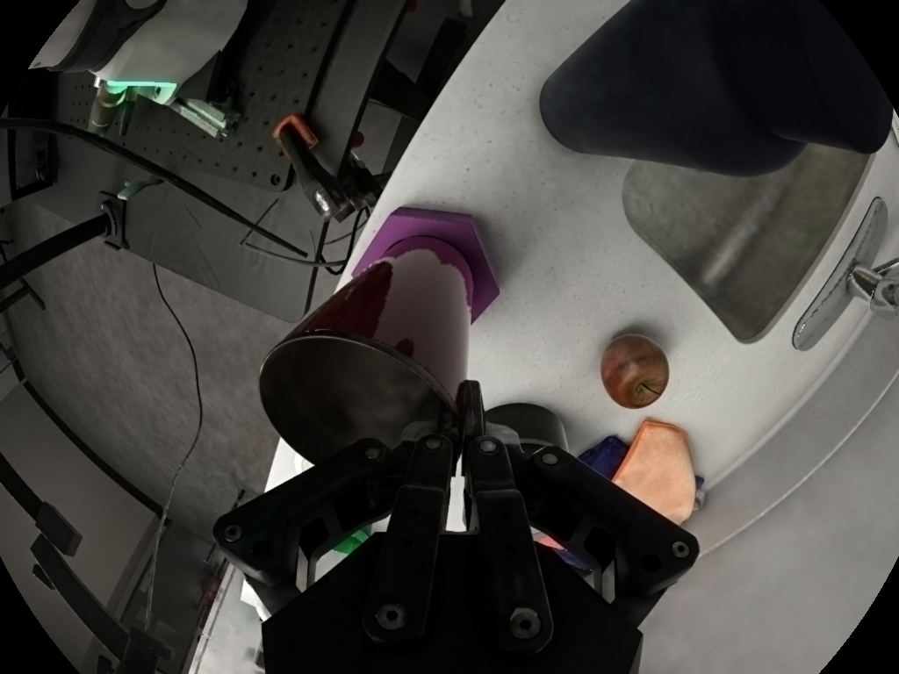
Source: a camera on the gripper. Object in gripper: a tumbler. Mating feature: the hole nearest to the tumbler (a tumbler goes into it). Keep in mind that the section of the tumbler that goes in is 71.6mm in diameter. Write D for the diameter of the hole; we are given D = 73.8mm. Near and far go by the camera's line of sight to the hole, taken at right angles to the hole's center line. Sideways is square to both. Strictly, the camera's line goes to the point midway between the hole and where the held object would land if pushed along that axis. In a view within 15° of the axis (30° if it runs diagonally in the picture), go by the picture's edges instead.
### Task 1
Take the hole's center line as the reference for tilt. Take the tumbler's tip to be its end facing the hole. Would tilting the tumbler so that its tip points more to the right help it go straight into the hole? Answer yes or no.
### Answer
no

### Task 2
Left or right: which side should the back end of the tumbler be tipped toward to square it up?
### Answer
Right

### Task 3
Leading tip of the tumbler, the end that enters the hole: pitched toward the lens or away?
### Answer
Toward the lens

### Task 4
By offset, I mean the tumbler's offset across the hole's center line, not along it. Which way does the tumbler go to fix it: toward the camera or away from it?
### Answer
Away from the camera, 3 mm.

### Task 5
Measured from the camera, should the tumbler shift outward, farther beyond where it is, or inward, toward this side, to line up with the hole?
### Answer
Outward
